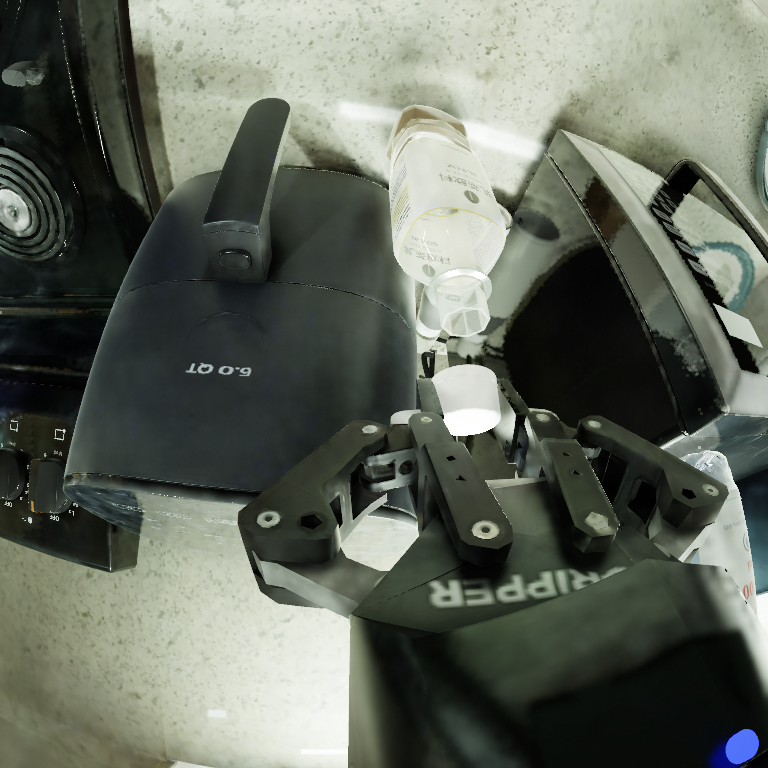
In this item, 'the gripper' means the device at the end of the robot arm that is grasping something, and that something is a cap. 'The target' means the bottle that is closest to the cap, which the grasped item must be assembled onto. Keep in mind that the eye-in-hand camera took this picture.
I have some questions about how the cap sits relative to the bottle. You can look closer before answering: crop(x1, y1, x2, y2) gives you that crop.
crop(370, 240, 560, 430)
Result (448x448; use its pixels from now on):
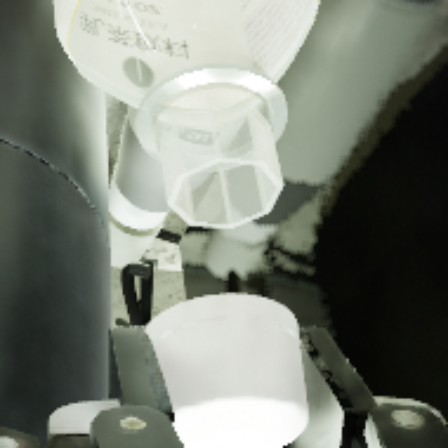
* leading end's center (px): [220, 335]
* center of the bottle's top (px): [225, 195]
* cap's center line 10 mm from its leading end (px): [225, 383]
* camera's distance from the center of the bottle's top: 18.5 cm
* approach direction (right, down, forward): [-0.02, -0.87, 0.49]
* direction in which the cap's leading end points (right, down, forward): [0.01, -0.87, 0.50]
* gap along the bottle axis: 30.8 mm
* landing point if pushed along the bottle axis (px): [200, 203]
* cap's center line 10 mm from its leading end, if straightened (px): [226, 383]
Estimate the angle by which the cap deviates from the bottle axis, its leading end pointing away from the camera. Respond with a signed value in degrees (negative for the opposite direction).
1
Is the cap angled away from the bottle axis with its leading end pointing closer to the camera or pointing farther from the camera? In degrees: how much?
1° farther
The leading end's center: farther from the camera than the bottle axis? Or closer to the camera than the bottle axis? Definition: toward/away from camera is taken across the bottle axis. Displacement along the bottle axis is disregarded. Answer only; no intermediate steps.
farther
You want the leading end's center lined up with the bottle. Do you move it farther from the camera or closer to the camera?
closer
